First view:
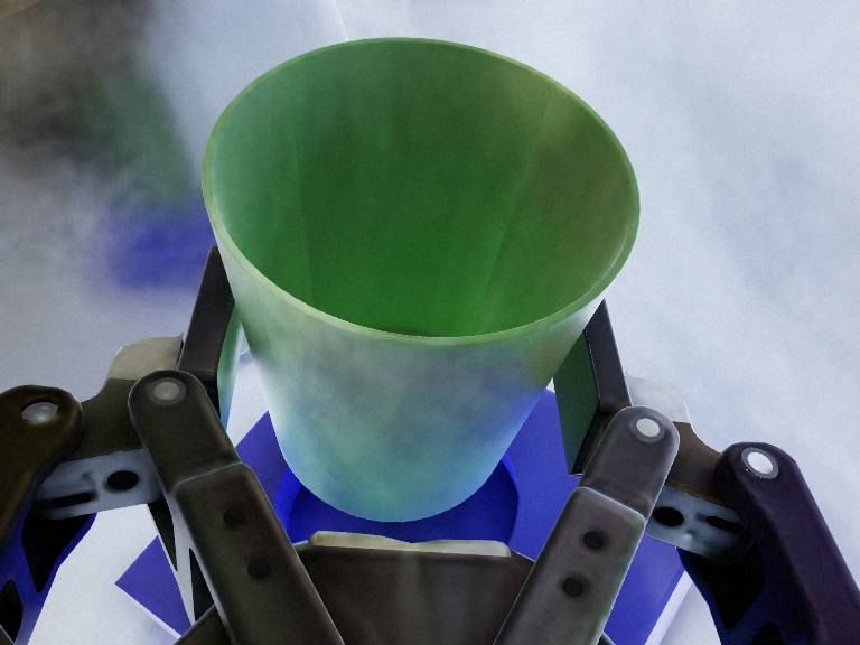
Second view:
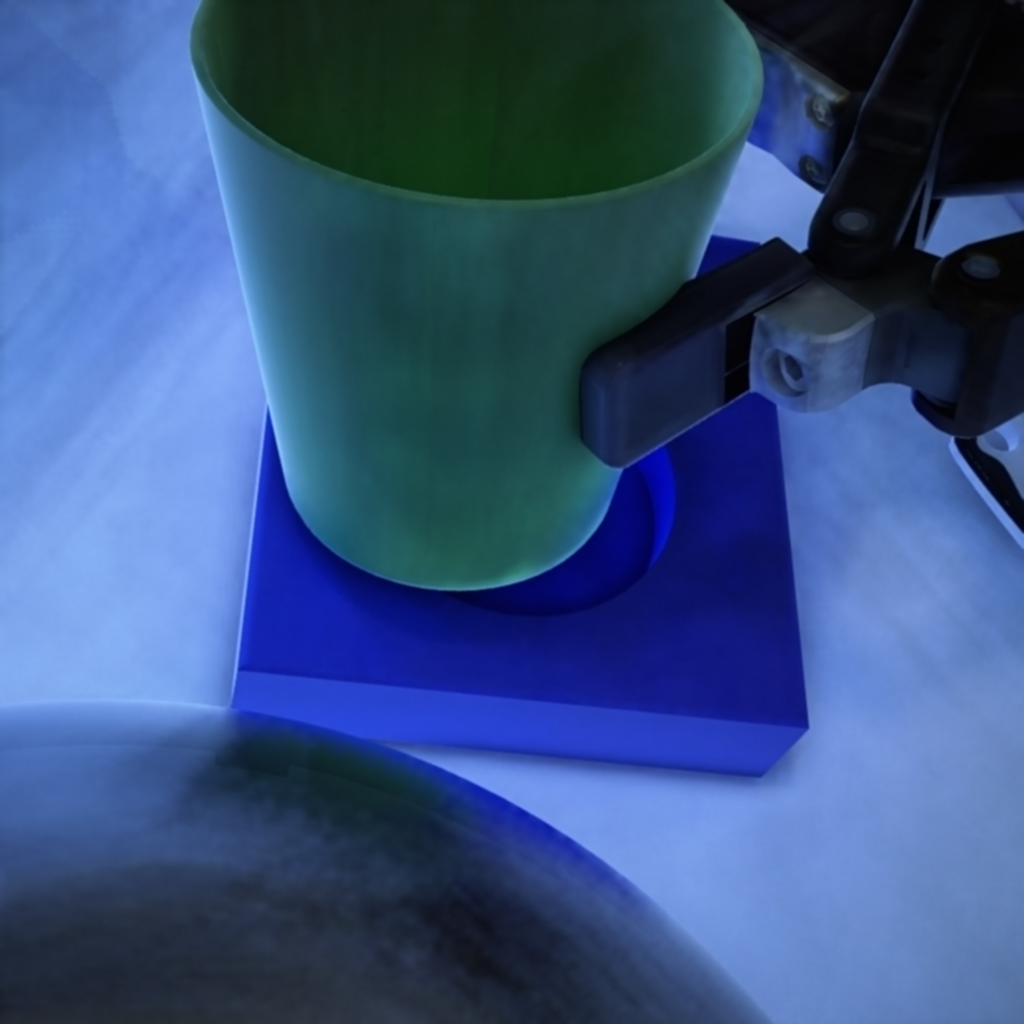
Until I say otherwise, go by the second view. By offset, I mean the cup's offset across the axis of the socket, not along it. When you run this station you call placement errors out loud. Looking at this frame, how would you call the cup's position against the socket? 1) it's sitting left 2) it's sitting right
1
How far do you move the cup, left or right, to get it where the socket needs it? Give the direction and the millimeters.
11.1 mm right
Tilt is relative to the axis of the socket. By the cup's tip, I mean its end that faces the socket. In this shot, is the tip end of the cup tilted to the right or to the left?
It's tilted to the right.
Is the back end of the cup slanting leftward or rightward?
It slants leftward.
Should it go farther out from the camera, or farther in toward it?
Farther out from the camera, 12.9 mm.
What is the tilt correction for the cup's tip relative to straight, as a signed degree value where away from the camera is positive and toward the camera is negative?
+10°
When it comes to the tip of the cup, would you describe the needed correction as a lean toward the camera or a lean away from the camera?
Away
